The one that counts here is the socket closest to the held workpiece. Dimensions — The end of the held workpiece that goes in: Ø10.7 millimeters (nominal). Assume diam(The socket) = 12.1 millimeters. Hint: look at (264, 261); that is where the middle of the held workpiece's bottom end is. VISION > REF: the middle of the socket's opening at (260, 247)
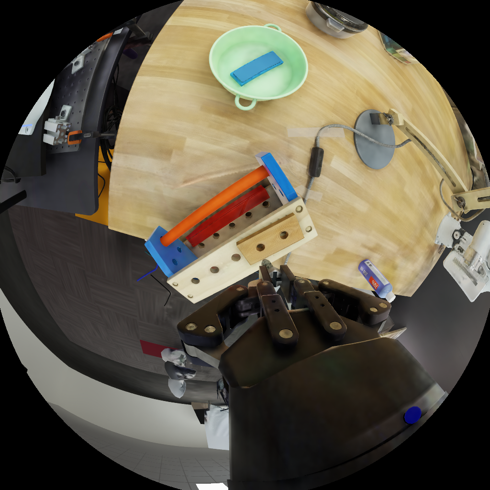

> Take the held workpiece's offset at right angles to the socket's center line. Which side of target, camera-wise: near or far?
Near.
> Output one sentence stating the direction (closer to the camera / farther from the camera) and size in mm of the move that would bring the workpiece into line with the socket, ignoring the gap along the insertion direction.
Move it 2.9 mm farther from the camera.
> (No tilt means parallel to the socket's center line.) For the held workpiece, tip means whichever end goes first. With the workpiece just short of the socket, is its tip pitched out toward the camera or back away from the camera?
Back away from the camera
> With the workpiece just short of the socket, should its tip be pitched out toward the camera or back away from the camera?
Out toward the camera
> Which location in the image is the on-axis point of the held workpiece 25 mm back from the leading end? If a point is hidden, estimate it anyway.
(269, 269)
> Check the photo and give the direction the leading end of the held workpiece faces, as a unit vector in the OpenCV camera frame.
[-0.08, -0.24, 0.97]
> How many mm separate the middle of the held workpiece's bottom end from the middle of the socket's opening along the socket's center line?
35.2 mm
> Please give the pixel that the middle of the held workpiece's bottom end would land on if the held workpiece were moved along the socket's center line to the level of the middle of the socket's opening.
(259, 246)
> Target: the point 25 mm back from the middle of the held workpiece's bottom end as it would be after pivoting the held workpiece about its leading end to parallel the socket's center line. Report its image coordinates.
(269, 275)
